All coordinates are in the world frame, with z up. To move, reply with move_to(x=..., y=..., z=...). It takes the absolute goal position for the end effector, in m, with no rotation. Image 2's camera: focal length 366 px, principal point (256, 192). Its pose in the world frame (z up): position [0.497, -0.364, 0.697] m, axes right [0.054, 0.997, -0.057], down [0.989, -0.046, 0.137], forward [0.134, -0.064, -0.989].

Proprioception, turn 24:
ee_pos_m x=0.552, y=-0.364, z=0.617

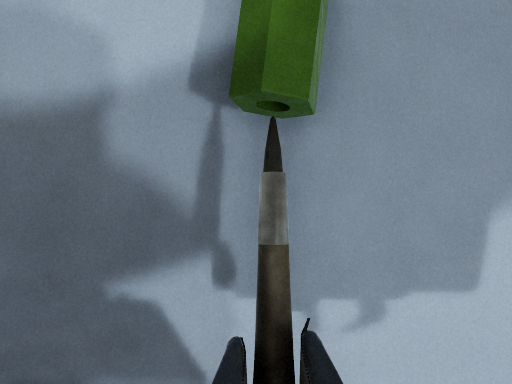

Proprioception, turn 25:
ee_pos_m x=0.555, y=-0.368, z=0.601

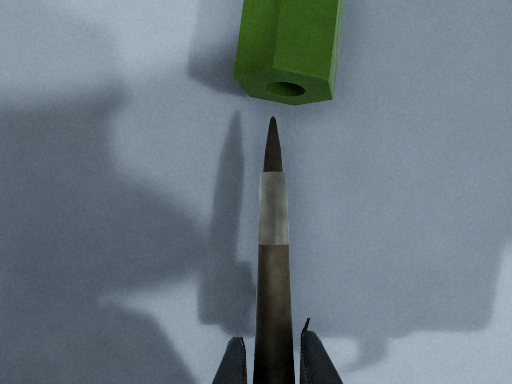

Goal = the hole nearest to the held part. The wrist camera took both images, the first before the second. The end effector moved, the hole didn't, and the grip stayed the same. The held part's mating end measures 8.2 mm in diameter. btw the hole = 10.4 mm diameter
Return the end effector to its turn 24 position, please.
move_to(x=0.552, y=-0.364, z=0.617)
